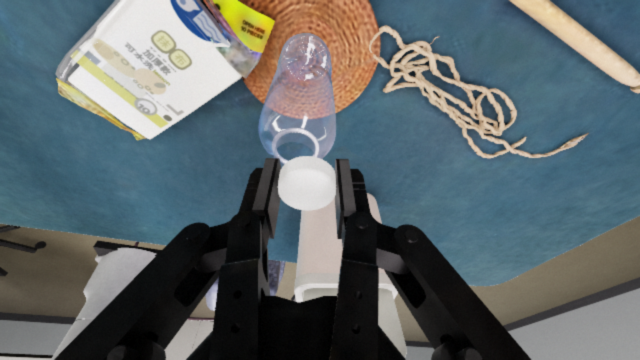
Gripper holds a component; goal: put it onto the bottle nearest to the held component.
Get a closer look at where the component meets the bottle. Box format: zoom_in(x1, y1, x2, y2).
zoom_in(250, 100, 370, 220)
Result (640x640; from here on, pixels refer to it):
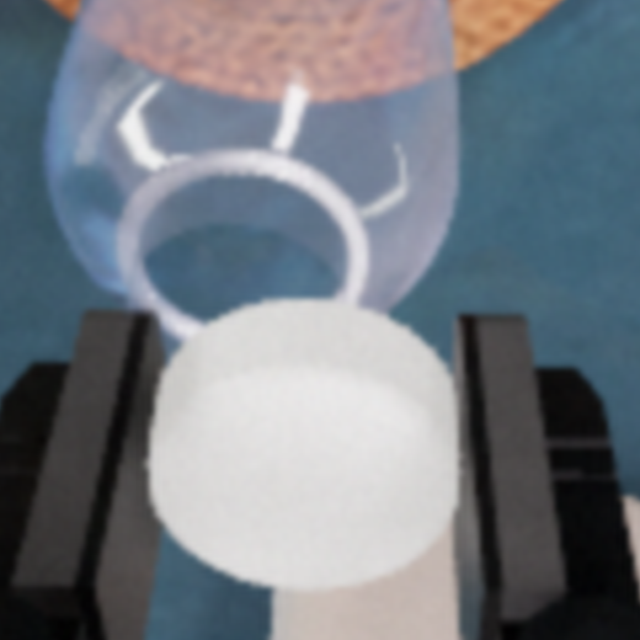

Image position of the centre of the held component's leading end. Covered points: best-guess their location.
[308, 417]

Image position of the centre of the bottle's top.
[243, 261]

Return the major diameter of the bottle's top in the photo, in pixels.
259 px

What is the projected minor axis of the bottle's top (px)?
203 px

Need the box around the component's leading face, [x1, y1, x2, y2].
[156, 297, 460, 521]

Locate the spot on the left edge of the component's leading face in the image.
[155, 405]

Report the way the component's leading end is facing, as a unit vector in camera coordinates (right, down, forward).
[0.00, -0.68, 0.73]

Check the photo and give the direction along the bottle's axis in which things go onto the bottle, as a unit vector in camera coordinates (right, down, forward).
[0.00, -0.71, 0.70]

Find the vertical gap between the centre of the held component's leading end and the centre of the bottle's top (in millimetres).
28.4 mm

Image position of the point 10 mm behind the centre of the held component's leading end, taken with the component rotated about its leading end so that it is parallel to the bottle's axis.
[305, 489]

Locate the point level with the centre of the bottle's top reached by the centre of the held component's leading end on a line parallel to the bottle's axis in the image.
[316, 249]

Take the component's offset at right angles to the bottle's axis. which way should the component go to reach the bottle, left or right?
left

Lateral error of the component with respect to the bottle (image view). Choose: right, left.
Right

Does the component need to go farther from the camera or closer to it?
Farther from the camera, by 2.6 mm.

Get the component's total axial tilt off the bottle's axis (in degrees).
2°
